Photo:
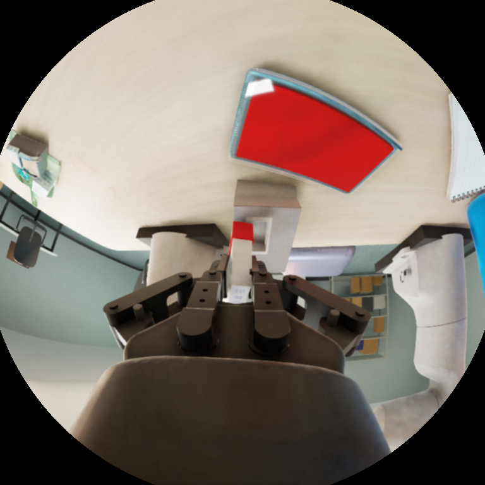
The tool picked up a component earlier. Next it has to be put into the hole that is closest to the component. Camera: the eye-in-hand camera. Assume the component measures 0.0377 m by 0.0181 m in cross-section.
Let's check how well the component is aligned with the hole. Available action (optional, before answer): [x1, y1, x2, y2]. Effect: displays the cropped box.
[170, 190, 290, 310]
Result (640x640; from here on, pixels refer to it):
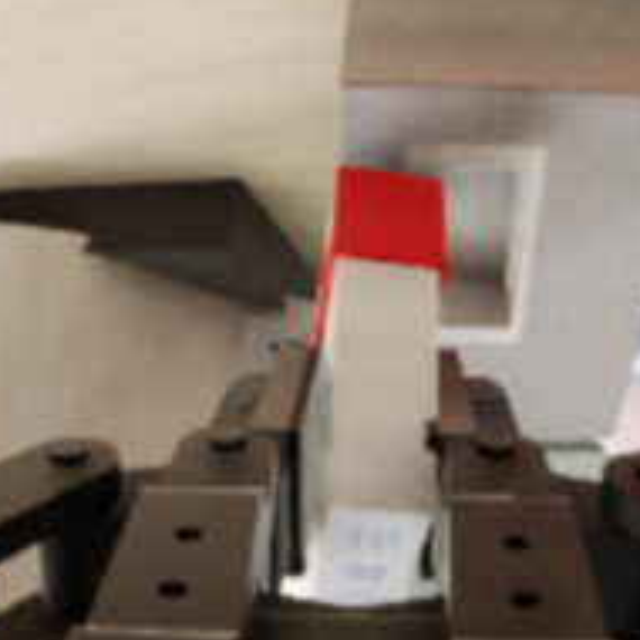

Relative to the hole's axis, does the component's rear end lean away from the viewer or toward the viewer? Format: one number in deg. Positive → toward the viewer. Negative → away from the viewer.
-1

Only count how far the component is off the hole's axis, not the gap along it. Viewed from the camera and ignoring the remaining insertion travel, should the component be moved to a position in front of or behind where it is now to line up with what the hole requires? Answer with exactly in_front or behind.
behind

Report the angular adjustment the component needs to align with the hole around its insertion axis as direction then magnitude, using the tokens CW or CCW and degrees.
CCW 9

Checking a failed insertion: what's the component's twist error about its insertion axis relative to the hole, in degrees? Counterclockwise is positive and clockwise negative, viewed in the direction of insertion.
-9°

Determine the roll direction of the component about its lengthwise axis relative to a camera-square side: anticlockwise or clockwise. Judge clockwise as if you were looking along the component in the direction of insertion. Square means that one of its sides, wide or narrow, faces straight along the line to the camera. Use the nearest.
clockwise
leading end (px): [374, 254]
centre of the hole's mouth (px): [468, 252]
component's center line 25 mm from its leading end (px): [371, 356]
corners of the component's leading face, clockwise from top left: [337, 163], [444, 178], [405, 331], [313, 320]
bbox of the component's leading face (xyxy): [313, 163, 444, 331]
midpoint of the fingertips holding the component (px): [367, 419]
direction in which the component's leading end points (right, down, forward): [0.01, -0.68, 0.73]

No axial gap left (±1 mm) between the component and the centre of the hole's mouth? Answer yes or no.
no
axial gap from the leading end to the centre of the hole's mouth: 4.2 mm
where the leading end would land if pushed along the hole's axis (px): [374, 239]
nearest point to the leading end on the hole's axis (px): [469, 266]
